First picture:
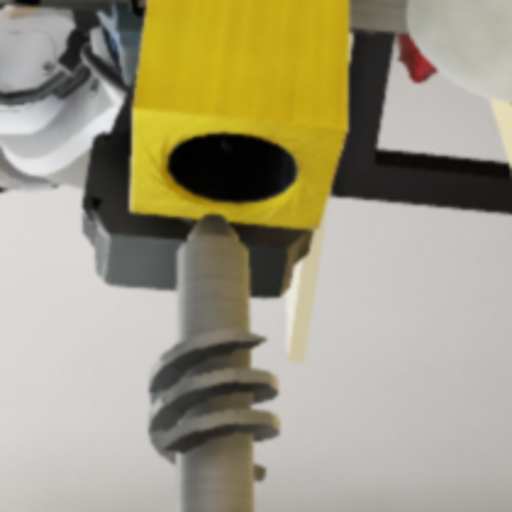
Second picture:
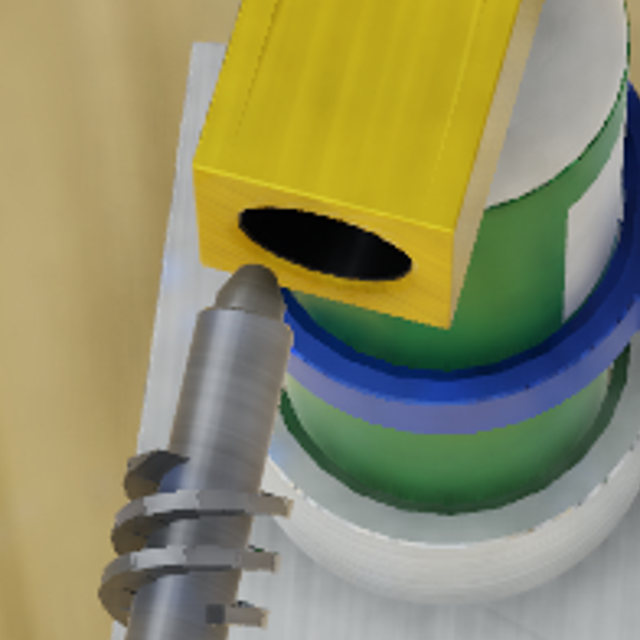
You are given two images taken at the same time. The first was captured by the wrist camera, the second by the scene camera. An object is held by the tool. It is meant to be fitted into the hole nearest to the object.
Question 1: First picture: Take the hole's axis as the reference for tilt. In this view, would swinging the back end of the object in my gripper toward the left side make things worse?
No
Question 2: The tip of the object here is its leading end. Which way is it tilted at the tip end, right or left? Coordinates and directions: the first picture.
left
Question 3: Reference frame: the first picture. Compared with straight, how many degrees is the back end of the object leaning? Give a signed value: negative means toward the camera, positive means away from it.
-3.8°
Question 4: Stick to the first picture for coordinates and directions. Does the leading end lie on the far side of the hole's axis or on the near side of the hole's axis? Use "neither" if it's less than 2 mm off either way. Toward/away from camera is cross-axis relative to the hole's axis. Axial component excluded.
far side
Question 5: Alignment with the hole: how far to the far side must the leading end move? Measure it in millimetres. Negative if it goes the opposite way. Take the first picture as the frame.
-3.8
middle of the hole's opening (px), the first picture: (231, 173)
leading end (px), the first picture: (212, 218)
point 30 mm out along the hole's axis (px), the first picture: (213, 462)
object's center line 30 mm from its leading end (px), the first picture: (214, 501)
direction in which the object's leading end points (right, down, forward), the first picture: [-0.01, -0.87, 0.49]
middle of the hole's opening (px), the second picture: (323, 248)
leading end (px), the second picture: (258, 267)
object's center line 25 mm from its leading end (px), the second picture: (183, 606)
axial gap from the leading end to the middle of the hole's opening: 3.1 mm
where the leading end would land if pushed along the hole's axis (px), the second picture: (270, 228)
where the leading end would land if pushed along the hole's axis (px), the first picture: (214, 192)
